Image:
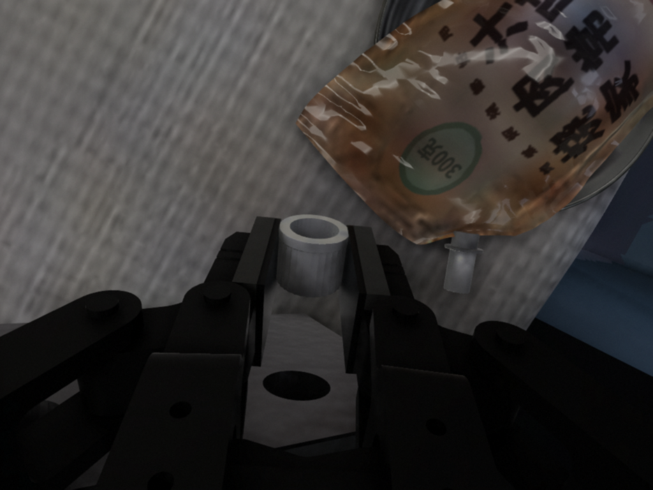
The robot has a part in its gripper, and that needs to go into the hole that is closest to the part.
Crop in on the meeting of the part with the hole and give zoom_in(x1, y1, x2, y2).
zoom_in(200, 190, 450, 440)
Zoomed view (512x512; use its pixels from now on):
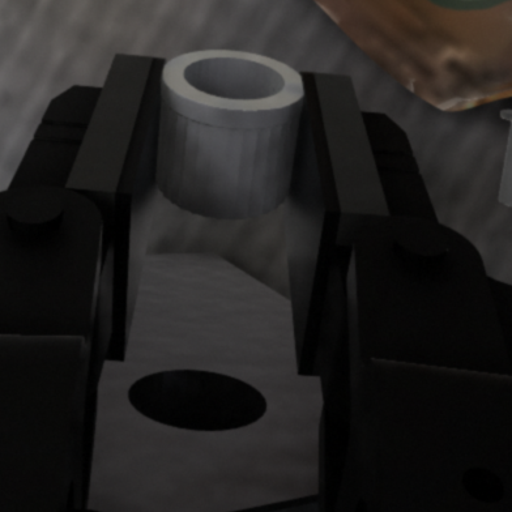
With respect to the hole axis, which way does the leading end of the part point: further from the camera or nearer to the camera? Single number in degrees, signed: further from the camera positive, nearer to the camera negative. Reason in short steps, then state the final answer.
If it were straight, the part would be seen about 79° from end-on
It's seen about 59° from end-on
Its tail end leans 79 - 59 = 20° nearer to the camera, so its leading end points further from the camera
=> 20
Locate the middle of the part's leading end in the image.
[222, 185]
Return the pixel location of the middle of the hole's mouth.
[197, 398]
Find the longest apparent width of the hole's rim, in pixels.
139
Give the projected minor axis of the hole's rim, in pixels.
60
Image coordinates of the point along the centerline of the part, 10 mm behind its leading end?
[229, 121]
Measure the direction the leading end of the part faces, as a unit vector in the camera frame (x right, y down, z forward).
[-0.11, 0.89, 0.44]
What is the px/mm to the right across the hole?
7.0
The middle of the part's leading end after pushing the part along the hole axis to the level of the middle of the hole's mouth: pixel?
[198, 398]
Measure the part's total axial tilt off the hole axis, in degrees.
20
